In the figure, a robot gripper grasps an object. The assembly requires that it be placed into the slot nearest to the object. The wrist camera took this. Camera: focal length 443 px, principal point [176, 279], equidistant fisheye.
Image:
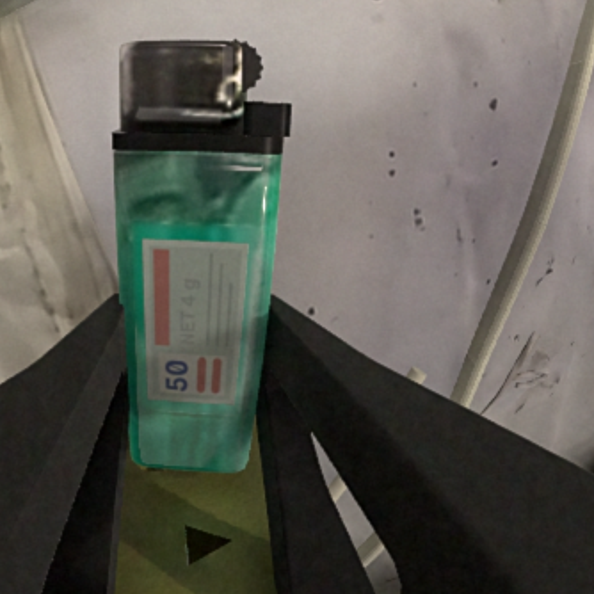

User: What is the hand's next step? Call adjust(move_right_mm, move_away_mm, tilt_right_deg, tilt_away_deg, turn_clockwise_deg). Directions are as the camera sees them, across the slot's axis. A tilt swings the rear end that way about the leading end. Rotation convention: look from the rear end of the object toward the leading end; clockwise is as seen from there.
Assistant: adjust(0.8, 6.5, -4, 6, -8)

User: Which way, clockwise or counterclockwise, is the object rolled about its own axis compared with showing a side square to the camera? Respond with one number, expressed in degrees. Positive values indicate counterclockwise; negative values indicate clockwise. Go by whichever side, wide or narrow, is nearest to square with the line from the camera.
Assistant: -3

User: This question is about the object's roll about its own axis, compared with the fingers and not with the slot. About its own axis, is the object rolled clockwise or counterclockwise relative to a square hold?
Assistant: clockwise
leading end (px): [189, 454]
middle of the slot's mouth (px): [192, 451]
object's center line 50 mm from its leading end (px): [196, 231]
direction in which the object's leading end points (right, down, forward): [0.00, 0.91, 0.41]
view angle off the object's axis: 43°

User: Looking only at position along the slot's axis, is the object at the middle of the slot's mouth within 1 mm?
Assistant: no
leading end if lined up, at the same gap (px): [191, 435]
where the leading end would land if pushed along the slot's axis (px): [190, 470]
